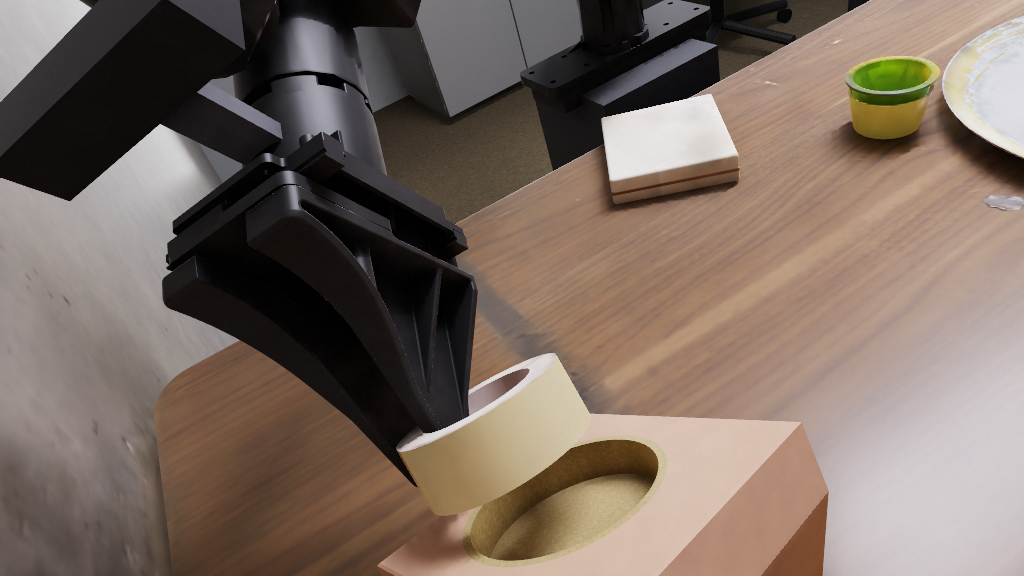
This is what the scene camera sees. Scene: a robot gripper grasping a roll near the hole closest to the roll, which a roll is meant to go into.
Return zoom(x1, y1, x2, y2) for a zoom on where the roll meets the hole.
zoom(340, 106, 810, 576)
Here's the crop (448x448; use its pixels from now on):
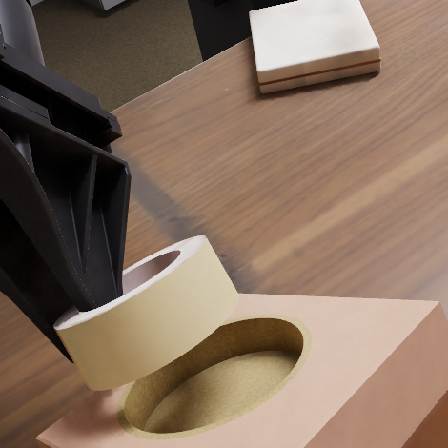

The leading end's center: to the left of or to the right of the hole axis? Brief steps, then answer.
Leading end at (163, 336), hole at (212, 369)
Gap along the axis ≈ 14.6 mm
Pushed straight in, it lands at (177, 368)
Its miss has a component of 30.8 px left
Scale that way ≈ 2.55 px/mm
Offset = 30.8 / 2.55 = 12.1 mm
Final answer: Left

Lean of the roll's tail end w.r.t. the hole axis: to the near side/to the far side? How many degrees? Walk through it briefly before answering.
Leading end at (163, 336)
20 mm back along its center line: (138, 293)
If it were straight, that would be at (142, 292)
The difference has a component of 1.5 px to the far side
At about 0.72 px/mm, that's 1.5 / 0.72 = 2.1 mm
Its tail end leans asin(2.1 / 20) = 6° that way, so its leading end points to the near side
Final answer: Far side, 6 degrees

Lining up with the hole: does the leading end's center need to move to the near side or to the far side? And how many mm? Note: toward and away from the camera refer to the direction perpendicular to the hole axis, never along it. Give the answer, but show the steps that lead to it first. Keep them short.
Leading end at (163, 336), hole at (212, 369)
Gap along the axis ≈ 14.6 mm
Pushed straight in, it lands at (177, 368)
Its miss has a component of 16.2 px to the far side
Scale that way ≈ 1.09 px/mm
Offset = 16.2 / 1.09 = 14.9 mm
Final answer: Near side, 14.9 mm

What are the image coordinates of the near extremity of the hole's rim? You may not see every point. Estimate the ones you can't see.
(235, 413)

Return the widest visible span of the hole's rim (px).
194 px

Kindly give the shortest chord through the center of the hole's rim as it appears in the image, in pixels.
87 px

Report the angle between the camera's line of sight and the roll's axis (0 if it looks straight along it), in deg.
75 degrees

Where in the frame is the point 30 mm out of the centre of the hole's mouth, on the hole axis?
(180, 300)

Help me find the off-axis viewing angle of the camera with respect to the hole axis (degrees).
65 degrees

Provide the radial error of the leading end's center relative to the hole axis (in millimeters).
19.1 mm
